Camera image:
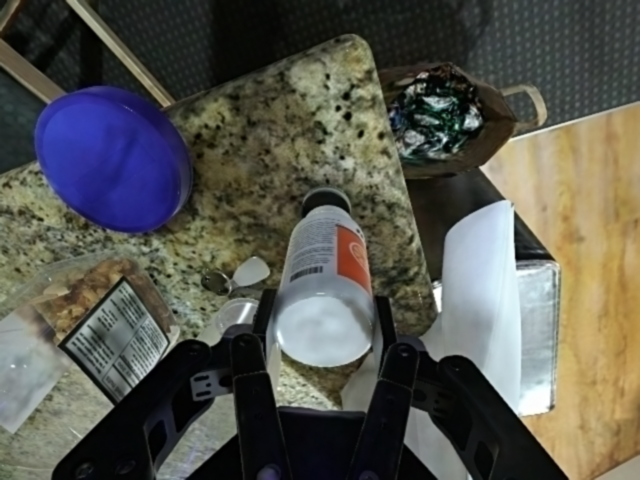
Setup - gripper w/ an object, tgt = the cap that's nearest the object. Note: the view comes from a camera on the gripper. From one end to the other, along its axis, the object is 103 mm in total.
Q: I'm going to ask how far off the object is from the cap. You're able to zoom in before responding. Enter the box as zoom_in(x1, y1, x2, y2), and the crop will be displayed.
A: zoom_in(220, 120, 430, 330)
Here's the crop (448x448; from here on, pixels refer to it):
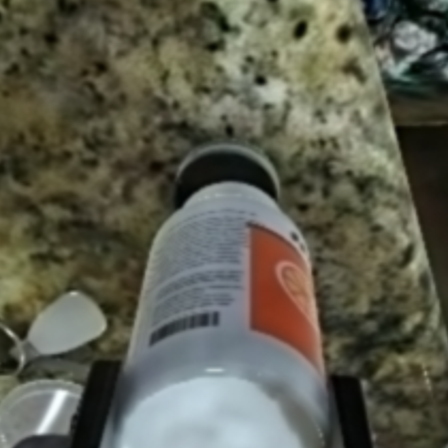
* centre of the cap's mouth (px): (225, 201)
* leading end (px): (230, 231)
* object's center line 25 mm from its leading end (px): (229, 270)
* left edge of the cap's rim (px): (175, 193)
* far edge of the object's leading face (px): (223, 276)
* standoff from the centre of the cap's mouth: 28 mm
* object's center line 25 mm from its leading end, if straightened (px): (224, 270)
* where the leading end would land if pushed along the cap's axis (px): (236, 193)

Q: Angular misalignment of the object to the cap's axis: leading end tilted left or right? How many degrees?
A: 3° left

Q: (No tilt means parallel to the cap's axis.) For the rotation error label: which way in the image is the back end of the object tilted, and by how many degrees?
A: Right, 3°

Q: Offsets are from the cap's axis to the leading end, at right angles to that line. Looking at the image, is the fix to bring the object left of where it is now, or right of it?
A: The fix is to bring it left.

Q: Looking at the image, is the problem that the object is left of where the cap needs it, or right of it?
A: It's right of it.

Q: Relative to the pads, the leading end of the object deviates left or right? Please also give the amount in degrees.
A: 0°

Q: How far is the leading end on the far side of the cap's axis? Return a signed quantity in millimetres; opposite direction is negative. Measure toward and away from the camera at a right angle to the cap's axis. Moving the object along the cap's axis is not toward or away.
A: -4

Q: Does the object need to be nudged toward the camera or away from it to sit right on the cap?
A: Away from it

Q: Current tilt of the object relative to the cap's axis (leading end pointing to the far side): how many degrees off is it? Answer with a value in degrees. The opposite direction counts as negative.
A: 1
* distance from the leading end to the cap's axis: 5 mm
